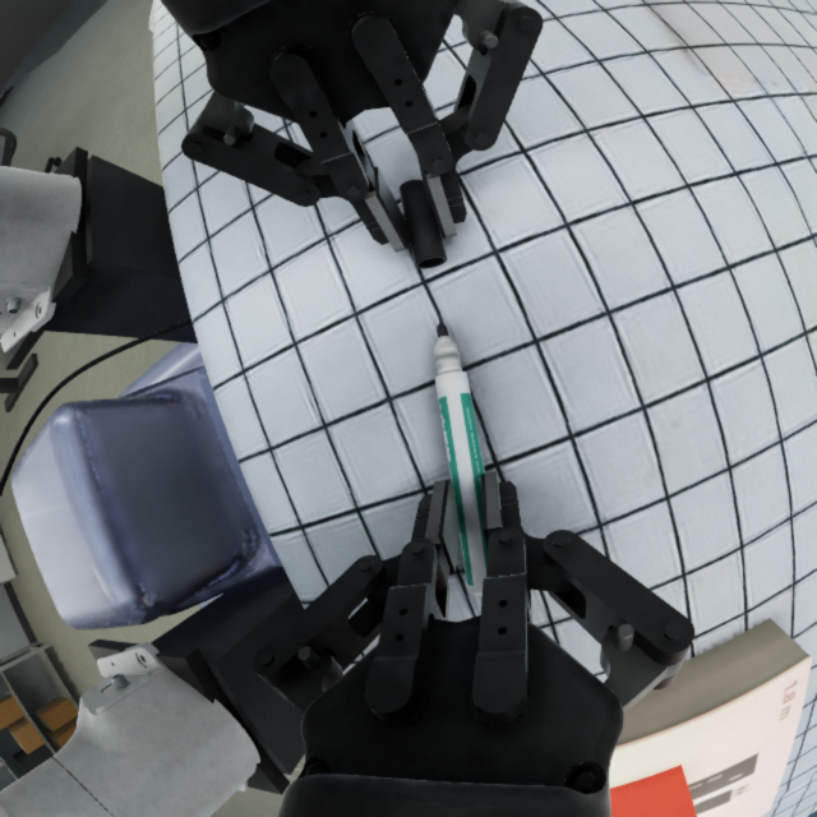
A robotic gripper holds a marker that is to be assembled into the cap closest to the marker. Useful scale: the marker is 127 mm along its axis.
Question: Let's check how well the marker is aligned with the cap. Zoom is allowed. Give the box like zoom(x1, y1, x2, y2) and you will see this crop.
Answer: zoom(370, 210, 550, 390)
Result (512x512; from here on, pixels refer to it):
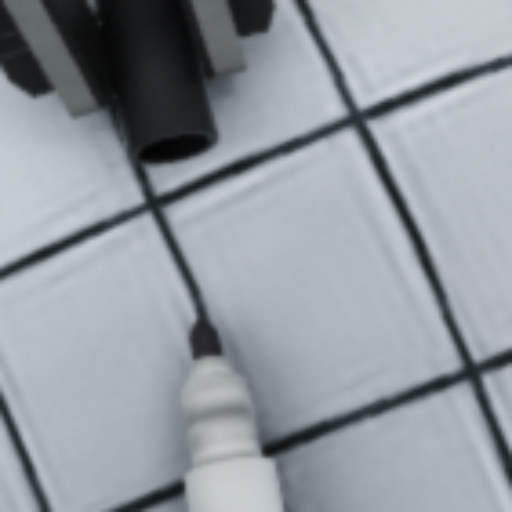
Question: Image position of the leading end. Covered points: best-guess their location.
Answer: [200, 317]
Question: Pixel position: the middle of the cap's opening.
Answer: [173, 148]
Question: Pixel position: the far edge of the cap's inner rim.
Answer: [176, 159]
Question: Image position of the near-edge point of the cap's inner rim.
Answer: [171, 136]
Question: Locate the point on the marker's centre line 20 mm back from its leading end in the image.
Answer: [222, 432]
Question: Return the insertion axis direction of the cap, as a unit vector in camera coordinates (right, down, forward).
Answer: [-0.20, -0.98, -0.01]
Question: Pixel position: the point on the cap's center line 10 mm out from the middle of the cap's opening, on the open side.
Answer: [187, 204]
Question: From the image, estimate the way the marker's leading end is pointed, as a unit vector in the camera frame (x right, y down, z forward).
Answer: [-0.16, -0.98, 0.13]
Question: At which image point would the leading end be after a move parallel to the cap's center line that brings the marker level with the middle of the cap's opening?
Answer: [164, 160]
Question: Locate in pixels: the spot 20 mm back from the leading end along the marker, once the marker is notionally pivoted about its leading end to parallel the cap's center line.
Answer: [225, 434]
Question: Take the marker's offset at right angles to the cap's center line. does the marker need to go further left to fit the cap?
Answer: no
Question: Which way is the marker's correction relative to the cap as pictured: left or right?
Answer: Right
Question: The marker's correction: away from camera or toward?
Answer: Toward the camera.
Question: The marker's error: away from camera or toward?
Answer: Away from the camera.
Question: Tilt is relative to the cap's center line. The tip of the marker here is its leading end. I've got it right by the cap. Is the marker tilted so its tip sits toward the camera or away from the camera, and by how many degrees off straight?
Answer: Tip away from the camera, 8°
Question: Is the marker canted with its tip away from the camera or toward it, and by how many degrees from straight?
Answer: Tip away from the camera, 8°
